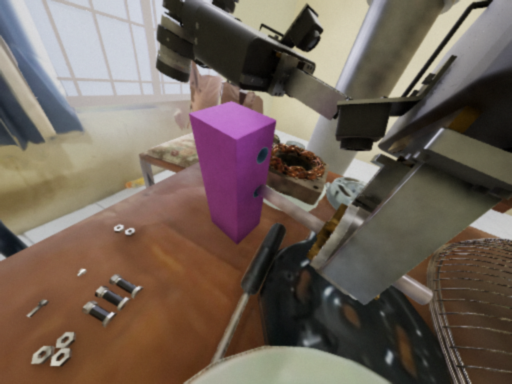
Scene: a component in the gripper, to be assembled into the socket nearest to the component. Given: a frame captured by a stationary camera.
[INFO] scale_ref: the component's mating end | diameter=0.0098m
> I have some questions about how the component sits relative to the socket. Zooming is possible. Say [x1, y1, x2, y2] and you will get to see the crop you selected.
[220, 150, 320, 250]
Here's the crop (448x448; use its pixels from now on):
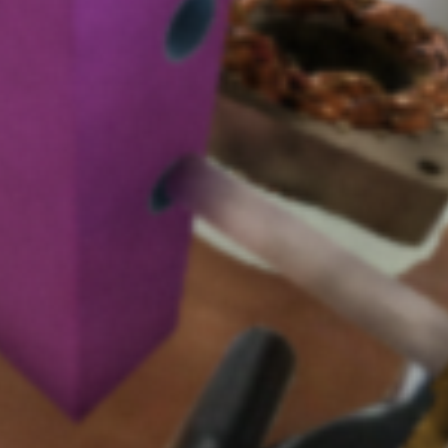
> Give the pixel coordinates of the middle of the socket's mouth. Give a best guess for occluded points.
[170, 185]
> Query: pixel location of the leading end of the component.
[180, 173]
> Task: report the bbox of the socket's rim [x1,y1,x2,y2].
[150, 159, 190, 211]
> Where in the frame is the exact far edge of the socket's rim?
[181, 192]
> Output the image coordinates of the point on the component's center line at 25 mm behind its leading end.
[288, 244]
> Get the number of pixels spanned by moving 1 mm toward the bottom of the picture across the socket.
5.2
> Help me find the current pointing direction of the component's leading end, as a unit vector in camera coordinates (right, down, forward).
[-0.76, -0.51, 0.41]
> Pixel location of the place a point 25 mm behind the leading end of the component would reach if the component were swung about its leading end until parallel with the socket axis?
[288, 245]
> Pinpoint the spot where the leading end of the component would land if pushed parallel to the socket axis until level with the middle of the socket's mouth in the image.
[179, 172]
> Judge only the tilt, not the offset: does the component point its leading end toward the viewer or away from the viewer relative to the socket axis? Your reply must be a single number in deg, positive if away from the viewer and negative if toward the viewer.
0
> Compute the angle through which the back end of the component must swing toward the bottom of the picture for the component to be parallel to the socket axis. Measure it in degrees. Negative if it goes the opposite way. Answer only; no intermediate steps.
0
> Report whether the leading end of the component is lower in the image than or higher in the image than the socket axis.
higher
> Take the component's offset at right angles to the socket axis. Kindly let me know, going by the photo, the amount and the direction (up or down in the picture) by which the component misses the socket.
Up, 2.9 mm
